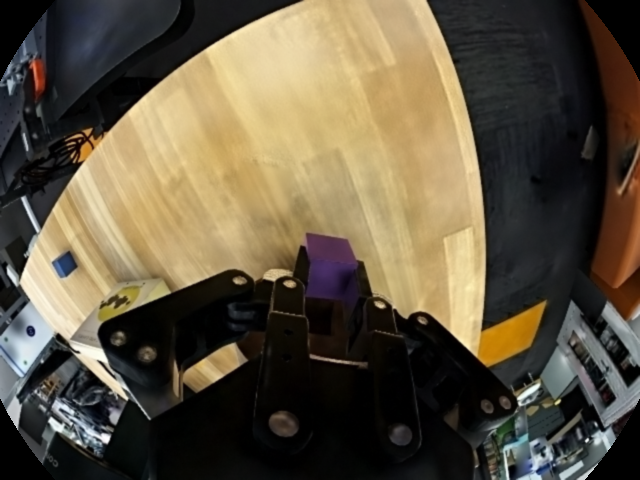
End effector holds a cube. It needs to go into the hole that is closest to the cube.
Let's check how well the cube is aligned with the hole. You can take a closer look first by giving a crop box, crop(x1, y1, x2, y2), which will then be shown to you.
crop(240, 190, 410, 360)
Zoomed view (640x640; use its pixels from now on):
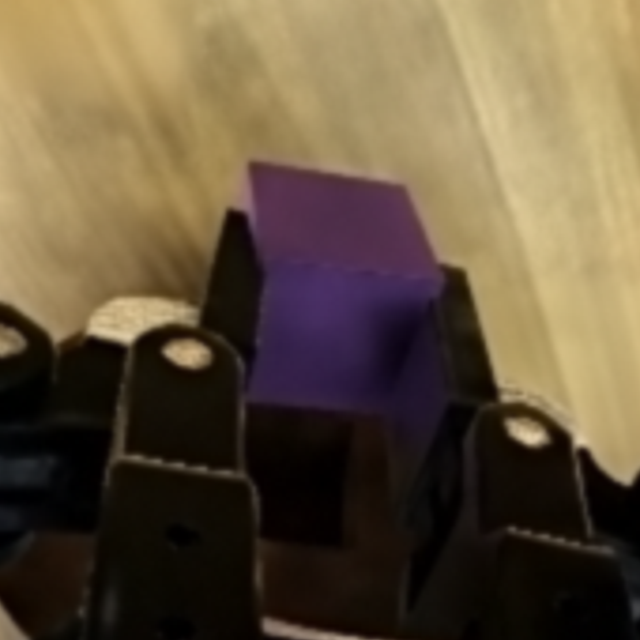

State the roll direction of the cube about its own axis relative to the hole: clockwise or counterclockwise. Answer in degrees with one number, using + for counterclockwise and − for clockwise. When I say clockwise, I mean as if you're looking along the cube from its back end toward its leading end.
+10

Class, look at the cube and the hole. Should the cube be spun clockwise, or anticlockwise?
clockwise

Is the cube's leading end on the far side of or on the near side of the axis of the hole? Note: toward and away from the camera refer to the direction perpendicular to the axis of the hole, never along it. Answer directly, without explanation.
Far side

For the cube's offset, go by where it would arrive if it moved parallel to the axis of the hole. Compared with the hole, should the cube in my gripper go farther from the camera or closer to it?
It should go closer to the camera.

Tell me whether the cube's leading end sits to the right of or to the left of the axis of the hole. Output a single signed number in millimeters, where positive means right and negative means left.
+1.6

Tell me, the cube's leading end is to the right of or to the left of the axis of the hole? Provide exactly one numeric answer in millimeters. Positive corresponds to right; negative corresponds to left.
+1.6

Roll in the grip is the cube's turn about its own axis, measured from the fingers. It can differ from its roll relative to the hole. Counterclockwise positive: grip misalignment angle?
+11°

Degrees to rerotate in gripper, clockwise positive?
+11°

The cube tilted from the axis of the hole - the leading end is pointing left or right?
Left

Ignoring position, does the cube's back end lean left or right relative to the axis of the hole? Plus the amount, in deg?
7° right

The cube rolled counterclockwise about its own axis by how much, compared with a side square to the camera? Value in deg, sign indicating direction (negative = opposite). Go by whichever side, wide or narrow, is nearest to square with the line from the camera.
+19
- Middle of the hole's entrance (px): (268, 471)
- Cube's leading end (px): (298, 351)
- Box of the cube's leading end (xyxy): [213, 291, 391, 416]
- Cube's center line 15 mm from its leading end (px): (323, 276)
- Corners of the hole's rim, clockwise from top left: (191, 401), (356, 422), (357, 549), (167, 527)
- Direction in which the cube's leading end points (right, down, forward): [-0.25, 0.84, 0.48]
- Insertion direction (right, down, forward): [-0.13, 0.87, 0.48]
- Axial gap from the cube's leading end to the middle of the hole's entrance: 14.0 mm
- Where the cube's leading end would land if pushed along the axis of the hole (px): (287, 417)
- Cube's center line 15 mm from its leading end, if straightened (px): (311, 273)
